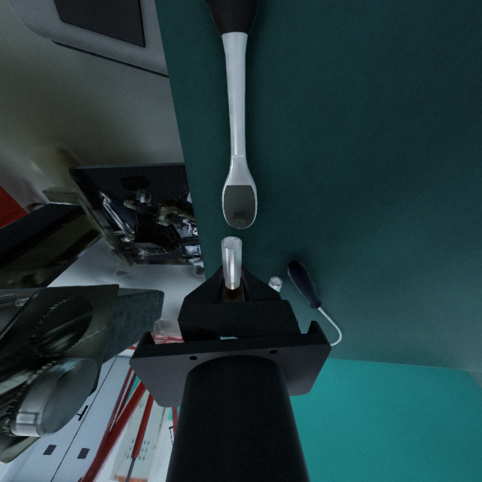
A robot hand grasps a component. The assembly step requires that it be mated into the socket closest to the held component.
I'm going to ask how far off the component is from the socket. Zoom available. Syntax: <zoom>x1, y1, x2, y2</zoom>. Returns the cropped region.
<zoom>200, 220, 300, 320</zoom>
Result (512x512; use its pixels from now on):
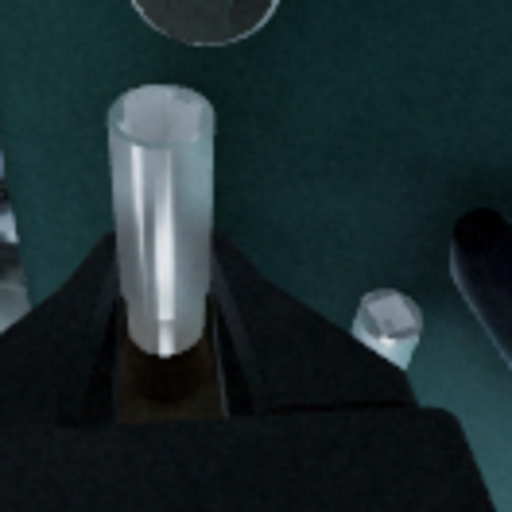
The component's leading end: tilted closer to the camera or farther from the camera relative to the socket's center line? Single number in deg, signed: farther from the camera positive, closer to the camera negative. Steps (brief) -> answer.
Leading end at [166, 326]
50 mm back along its center line: [162, 170]
If it were straight, that would be at [164, 185]
The difference has a component of 16.3 px farther from the camera
At about 3.65 px/mm, that's 16.3 / 3.65 = 4.5 mm
Its rear end leans asin(4.5 / 50) = 5° that way, so its leading end points closer to the camera
Answer: -5
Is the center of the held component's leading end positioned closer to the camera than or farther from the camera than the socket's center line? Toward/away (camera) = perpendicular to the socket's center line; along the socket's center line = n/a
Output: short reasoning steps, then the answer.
Leading end at [166, 326], socket at [165, 359]
Gap along the axis ≈ 1.0 mm
Pushed straight in, it lands at [166, 328]
Its miss has a component of 31.1 px farther from the camera
Scale that way ≈ 3.74 px/mm
Offset = 31.1 / 3.74 = 8.3 mm
Answer: Farther
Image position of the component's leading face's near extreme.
[166, 357]
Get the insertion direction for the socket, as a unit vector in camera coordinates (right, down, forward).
[-0.03, 0.74, 0.67]
